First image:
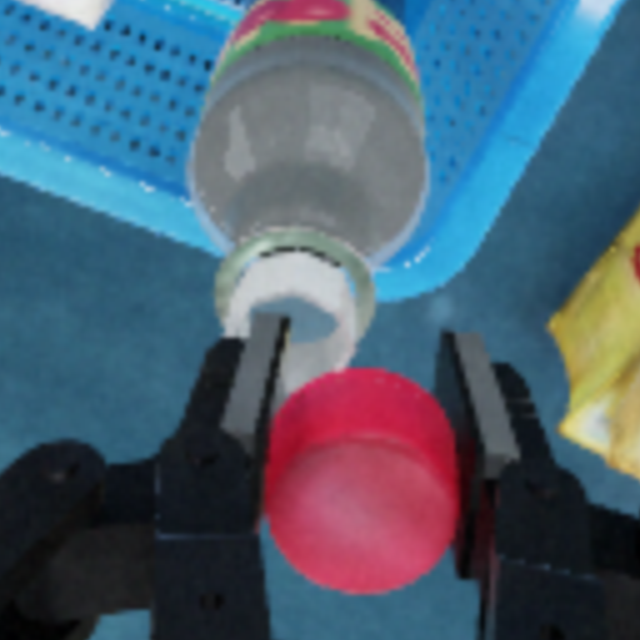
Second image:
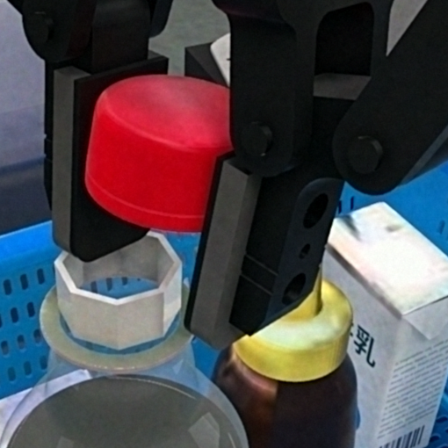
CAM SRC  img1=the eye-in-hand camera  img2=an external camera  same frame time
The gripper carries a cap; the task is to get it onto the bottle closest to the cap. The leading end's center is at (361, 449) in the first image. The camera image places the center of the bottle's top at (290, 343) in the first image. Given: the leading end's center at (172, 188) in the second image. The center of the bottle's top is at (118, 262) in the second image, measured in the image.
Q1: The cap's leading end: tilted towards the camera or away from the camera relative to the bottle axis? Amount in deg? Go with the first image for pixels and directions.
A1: 9° away
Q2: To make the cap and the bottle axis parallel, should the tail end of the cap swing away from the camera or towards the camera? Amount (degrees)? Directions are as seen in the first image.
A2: 9° away
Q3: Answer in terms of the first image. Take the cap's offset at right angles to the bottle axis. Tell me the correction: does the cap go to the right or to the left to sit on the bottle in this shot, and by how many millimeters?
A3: To the left, 13.7 millimeters
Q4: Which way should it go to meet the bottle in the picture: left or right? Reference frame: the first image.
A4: Left
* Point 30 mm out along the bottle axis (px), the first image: (276, 470)
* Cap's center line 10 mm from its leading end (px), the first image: (361, 491)
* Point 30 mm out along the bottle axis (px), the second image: (114, 135)
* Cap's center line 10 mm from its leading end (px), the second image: (178, 137)
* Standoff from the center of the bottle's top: 25.0 mm
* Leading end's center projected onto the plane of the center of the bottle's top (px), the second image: (170, 292)
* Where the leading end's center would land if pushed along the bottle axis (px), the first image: (361, 347)
